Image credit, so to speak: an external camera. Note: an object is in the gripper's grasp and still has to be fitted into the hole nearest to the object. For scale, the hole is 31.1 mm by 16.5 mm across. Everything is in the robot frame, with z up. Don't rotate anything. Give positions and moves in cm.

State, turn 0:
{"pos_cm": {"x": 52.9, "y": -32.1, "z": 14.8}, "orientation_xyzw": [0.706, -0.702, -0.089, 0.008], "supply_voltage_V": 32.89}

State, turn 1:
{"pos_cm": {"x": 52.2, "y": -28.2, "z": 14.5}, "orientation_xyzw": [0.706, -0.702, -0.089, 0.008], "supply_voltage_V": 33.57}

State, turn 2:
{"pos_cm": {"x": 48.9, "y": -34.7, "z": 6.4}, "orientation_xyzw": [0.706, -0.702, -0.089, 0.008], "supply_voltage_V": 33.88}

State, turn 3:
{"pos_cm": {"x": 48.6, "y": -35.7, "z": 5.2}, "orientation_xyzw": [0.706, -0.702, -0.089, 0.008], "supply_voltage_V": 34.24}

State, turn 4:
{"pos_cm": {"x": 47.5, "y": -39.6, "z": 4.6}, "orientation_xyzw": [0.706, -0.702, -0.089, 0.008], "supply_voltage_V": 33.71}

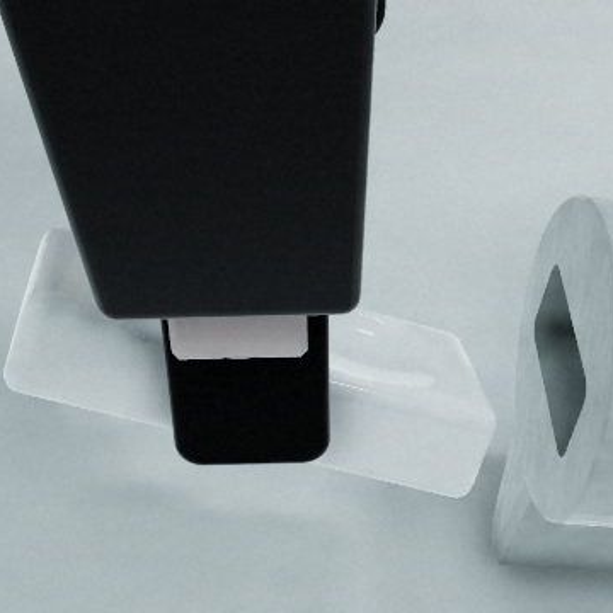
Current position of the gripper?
{"x": 47.5, "y": -39.6, "z": 4.6}
